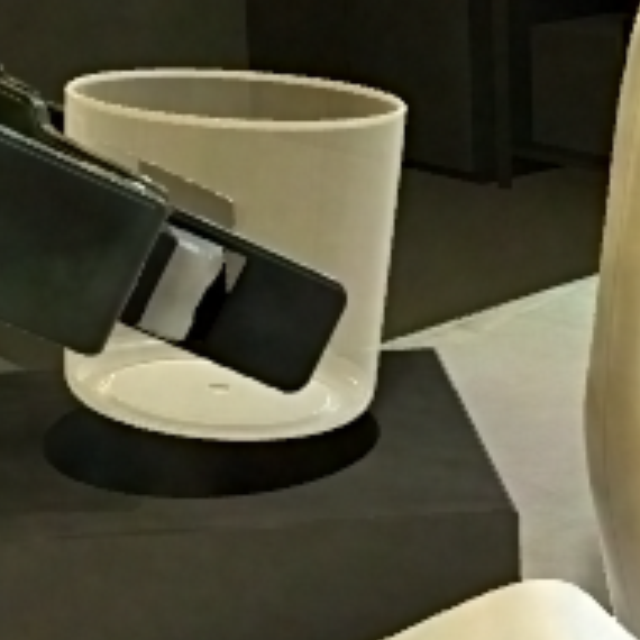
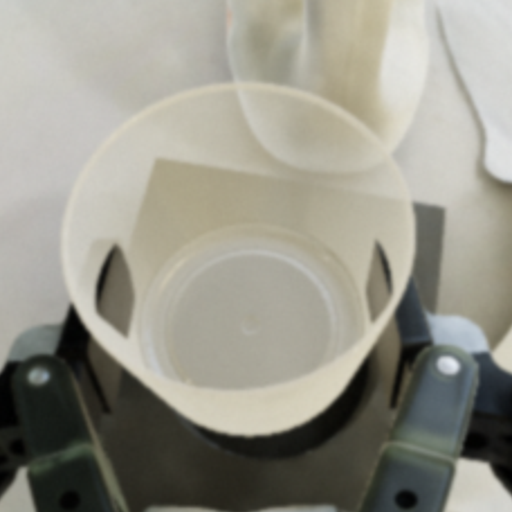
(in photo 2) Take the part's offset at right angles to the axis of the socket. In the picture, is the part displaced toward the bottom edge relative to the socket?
No
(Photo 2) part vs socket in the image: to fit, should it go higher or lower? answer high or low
low
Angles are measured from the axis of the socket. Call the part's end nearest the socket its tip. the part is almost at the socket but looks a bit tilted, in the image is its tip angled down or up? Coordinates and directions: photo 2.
its tip is angled down.
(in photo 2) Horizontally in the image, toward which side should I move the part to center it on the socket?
The right.
